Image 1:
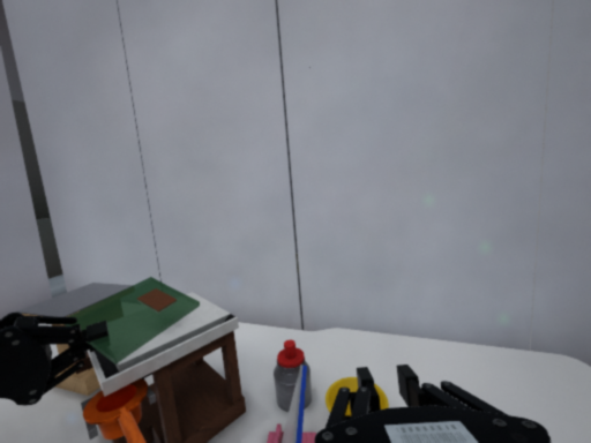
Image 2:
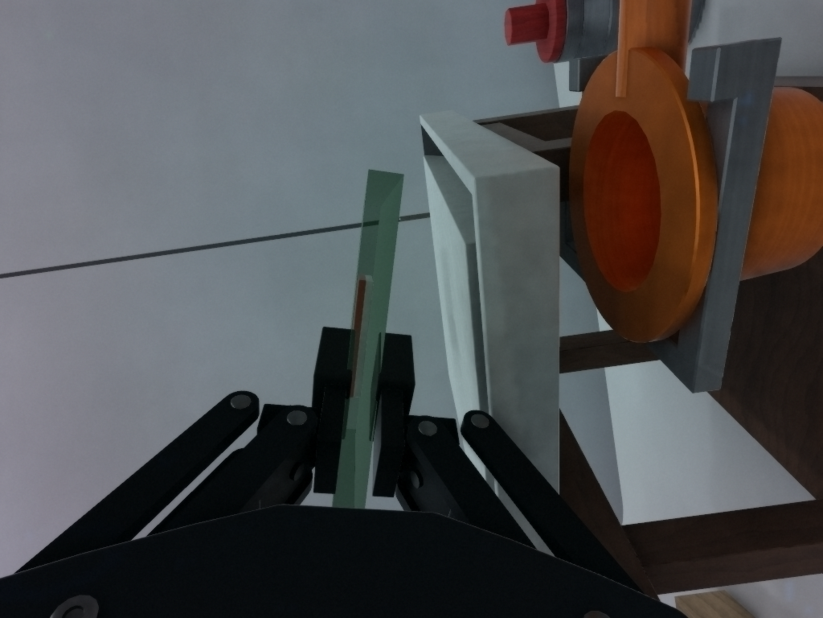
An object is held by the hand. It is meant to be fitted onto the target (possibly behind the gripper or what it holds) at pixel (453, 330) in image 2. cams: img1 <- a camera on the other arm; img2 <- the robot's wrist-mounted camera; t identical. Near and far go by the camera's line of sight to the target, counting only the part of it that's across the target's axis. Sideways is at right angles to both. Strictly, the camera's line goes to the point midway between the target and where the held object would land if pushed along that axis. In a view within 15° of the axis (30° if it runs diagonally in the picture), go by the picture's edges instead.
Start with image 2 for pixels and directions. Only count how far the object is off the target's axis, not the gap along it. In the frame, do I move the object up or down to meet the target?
up
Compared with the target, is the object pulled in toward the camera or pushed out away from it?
Pulled in
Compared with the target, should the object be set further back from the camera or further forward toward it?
Further back
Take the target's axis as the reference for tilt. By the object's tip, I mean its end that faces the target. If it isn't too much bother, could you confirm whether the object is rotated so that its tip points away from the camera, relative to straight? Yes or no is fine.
Yes
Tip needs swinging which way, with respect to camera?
Toward the camera.
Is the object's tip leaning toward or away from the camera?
It's leaning away from the camera.
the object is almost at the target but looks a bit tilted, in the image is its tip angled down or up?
its tip is angled down.
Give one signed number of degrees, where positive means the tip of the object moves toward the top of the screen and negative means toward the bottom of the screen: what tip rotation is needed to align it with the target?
13
